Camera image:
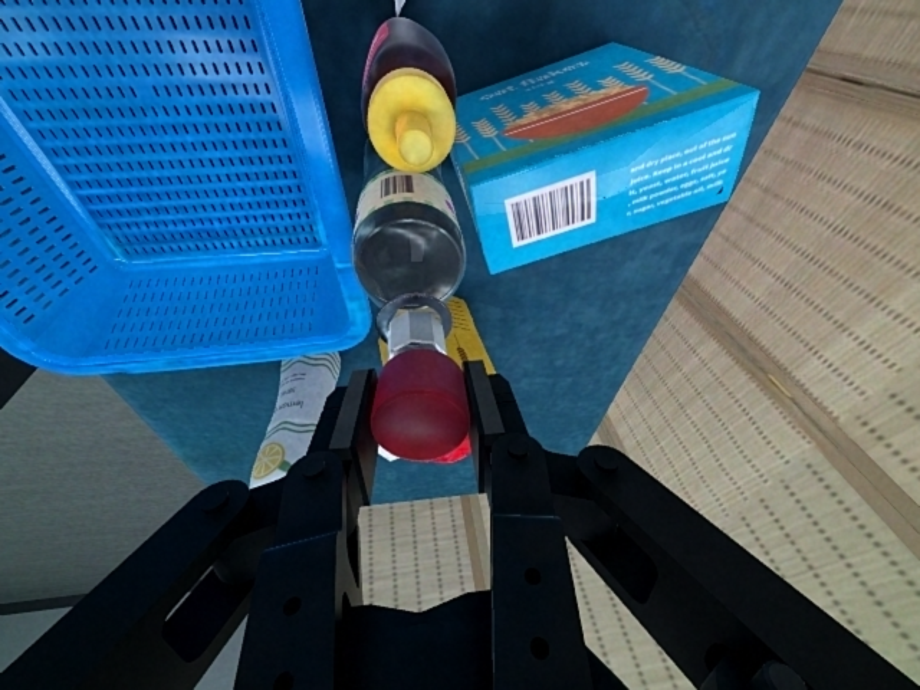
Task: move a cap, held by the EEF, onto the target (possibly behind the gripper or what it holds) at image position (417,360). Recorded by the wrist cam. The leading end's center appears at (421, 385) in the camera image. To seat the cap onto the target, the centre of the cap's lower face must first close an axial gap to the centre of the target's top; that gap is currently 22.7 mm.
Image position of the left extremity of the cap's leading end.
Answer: (378, 387)
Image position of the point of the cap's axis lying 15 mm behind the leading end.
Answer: (421, 415)
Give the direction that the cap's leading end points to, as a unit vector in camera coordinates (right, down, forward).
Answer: [-0.07, -0.51, 0.86]
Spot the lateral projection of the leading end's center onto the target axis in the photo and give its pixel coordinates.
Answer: (420, 406)
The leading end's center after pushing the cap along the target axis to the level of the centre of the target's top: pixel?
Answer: (418, 339)
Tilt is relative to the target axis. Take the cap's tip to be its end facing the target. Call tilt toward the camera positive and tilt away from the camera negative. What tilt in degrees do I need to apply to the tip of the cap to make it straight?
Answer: +14°
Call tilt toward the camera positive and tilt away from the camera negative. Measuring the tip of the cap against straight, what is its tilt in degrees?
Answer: -14°
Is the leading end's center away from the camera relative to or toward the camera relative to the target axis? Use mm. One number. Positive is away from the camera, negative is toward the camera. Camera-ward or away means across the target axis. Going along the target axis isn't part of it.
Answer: -11.7
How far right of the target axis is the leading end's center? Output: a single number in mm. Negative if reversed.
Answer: 0.9
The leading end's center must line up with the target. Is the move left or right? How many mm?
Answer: 0.9 mm left
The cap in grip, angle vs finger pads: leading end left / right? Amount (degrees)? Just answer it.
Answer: 1° right
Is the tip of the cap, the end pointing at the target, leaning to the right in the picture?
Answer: Yes
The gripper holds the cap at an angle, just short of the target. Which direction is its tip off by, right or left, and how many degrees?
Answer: Right, 4 degrees
